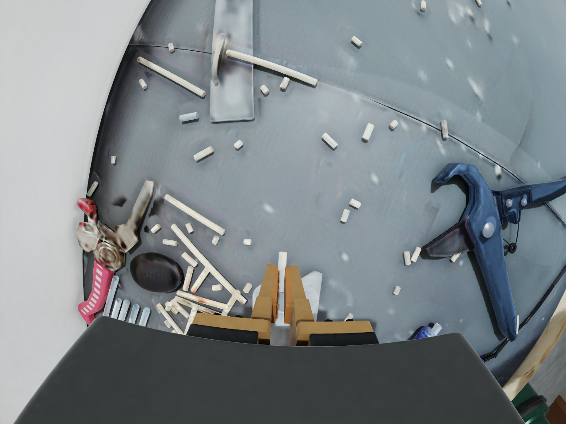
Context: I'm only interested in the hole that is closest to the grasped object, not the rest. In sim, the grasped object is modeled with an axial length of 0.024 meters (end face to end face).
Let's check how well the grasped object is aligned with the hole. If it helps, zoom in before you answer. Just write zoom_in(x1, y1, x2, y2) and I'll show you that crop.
zoom_in(230, 240, 330, 340)
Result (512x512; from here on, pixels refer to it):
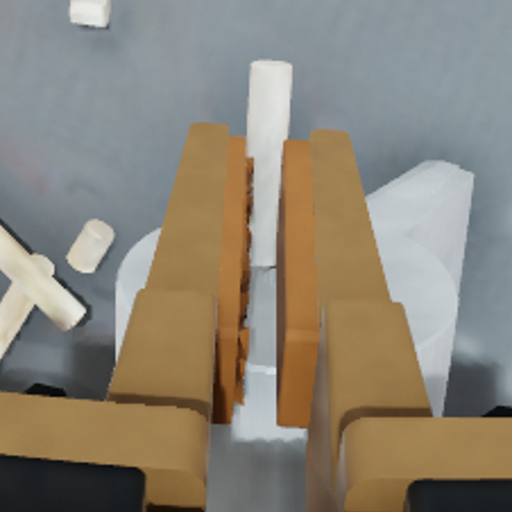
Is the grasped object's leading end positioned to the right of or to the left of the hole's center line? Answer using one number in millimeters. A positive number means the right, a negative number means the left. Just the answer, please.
-3.5
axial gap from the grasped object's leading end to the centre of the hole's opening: 0.9 mm
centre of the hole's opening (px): (288, 279)
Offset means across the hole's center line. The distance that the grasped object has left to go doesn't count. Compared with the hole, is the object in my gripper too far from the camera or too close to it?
It's too far from the camera.
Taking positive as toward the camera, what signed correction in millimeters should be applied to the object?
+2.2 mm
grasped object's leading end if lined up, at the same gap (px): (289, 272)
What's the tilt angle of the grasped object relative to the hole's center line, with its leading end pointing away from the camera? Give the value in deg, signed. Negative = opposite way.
-10.8
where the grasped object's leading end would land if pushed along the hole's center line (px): (259, 268)
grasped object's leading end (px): (259, 261)
